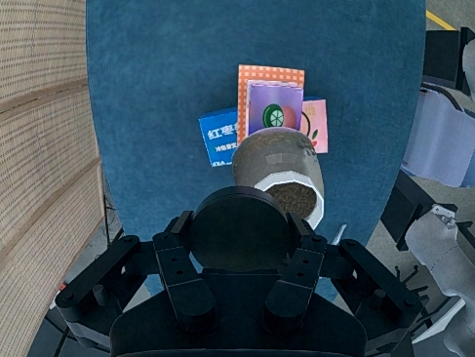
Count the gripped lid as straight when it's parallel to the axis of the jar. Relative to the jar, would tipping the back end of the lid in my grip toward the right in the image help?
No
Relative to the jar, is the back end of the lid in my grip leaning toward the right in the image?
Yes
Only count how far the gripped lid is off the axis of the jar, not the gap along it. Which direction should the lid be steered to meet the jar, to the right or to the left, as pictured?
It should be steered to the right.
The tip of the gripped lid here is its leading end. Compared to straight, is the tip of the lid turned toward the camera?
No
